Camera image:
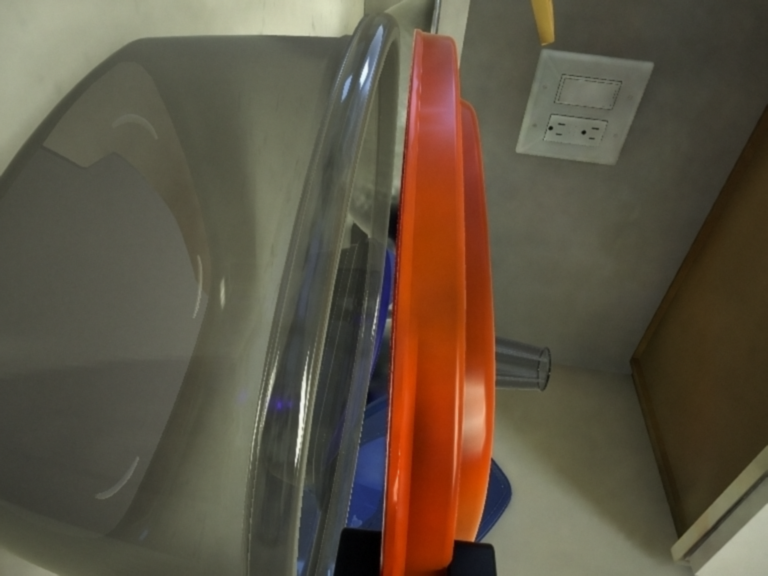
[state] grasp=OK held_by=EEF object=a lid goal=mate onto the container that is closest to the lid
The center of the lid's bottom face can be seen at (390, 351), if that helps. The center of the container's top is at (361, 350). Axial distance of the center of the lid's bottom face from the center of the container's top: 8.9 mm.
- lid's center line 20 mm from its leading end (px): (454, 354)
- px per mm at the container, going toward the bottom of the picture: 3.3
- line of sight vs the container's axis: 86°
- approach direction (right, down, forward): [-0.99, -0.14, 0.04]
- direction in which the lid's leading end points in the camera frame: [-1.00, -0.06, 0.02]
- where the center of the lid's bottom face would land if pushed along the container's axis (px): (361, 347)
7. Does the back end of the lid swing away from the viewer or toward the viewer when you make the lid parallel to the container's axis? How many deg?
toward, 1°
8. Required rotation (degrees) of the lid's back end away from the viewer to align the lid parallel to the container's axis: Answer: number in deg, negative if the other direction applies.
-1
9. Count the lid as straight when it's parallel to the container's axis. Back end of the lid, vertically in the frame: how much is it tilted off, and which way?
5°, up
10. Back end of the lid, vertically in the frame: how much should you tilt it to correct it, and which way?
5°, down
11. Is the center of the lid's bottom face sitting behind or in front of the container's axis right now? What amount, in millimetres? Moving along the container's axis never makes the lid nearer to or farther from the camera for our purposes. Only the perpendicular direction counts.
Unclear from this view: somewhere between 4.0 mm in front and 15.0 mm behind. A closer look or another angle would help.
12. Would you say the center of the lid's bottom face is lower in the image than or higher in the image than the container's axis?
higher
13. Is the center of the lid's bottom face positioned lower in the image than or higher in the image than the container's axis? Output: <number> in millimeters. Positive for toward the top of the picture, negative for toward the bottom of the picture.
1.2
